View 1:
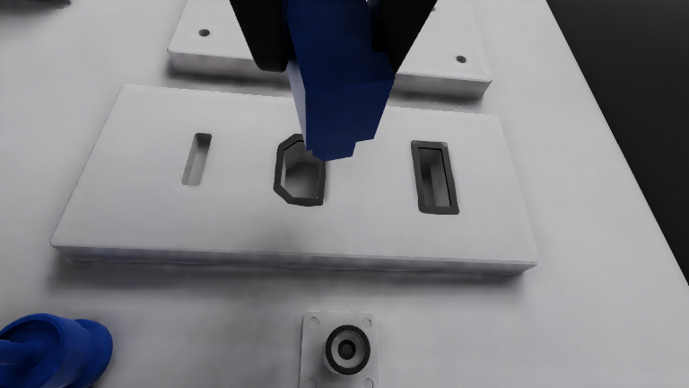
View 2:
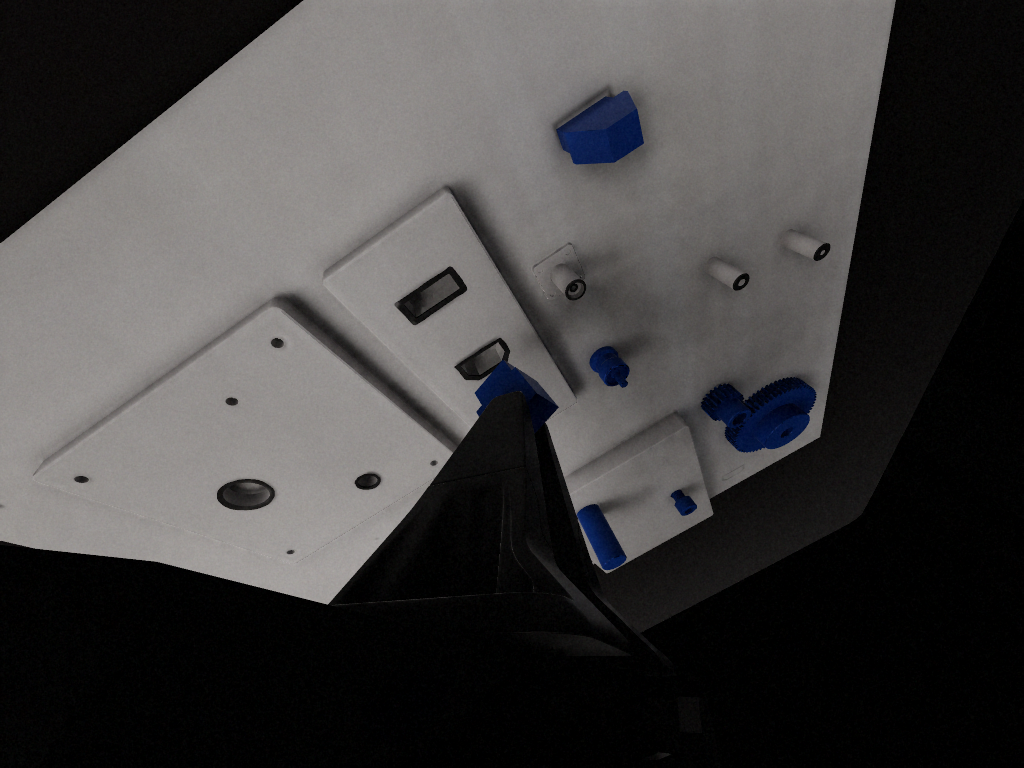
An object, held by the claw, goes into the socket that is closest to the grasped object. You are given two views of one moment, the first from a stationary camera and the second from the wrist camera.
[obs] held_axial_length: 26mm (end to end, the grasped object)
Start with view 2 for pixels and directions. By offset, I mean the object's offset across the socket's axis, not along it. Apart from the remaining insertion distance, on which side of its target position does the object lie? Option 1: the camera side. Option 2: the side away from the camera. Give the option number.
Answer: 1
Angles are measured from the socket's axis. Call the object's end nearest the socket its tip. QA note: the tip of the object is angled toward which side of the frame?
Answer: Left
